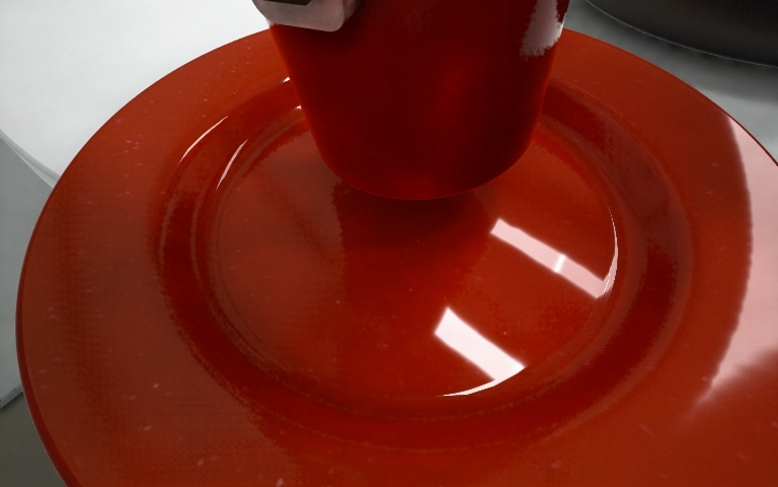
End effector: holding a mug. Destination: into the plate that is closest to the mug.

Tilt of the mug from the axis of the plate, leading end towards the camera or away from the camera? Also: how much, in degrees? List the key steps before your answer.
If it were straight, the mug would be seen about 54° from end-on
It's seen about 53° from end-on
Its back end leans 54 - 53 = 1° towards the camera, so its leading end points away from the camera
Final answer: 1° away
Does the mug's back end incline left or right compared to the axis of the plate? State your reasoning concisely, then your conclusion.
Leading end at (422, 123)
30 mm back along its center line: (417, 43)
If it were straight, that would be at (427, 41)
The difference has a component of 10.2 px left
At about 3.24 px/mm, that's 10.2 / 3.24 = 3.1 mm
Its back end leans asin(3.1 / 30) = 6° that way, so its leading end points right
Final answer: left
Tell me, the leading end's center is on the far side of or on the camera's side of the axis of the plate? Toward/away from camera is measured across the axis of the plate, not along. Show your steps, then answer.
Leading end at (422, 123), plate at (415, 157)
Gap along the axis ≈ 6.6 mm
Pushed straight in, it lands at (421, 138)
Its miss has a component of 19.4 px away from the camera
Scale that way ≈ 1.73 px/mm
Offset = 19.4 / 1.73 = 11.2 mm
Final answer: far side
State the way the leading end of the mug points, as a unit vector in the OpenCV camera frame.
[0.13, 0.58, 0.80]
